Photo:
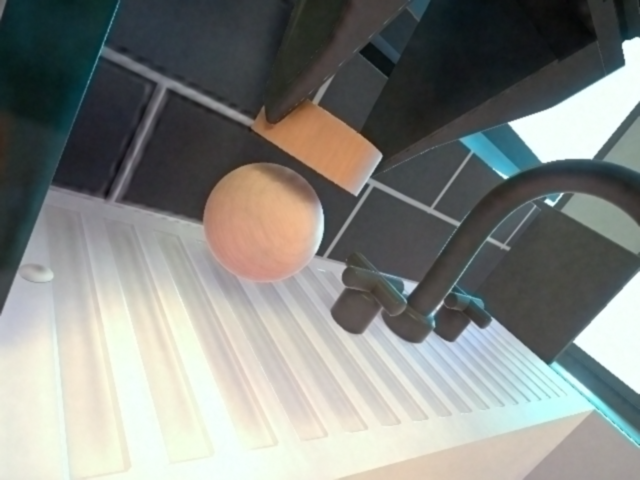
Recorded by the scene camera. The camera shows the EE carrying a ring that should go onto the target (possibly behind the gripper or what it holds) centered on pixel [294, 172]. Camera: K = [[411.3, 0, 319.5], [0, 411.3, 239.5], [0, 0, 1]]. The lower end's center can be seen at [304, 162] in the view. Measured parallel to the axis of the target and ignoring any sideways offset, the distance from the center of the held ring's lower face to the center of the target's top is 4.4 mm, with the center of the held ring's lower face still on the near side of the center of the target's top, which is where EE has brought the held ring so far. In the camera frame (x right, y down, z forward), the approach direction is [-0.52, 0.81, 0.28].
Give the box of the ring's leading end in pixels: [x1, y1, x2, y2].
[250, 128, 356, 196]
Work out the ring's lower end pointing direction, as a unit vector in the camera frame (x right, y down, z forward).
[-0.54, 0.83, 0.15]
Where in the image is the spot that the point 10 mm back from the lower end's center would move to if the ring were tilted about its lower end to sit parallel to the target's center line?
[320, 136]
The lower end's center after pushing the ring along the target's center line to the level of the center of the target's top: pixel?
[297, 174]
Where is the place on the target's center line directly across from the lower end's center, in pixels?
[300, 161]
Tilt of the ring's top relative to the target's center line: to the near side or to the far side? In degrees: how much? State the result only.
8 deg to the far side
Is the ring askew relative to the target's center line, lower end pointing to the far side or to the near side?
near side
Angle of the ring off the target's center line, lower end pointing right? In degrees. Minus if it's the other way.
-1
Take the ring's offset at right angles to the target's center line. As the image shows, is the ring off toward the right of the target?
Yes
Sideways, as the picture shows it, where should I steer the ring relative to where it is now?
Further left
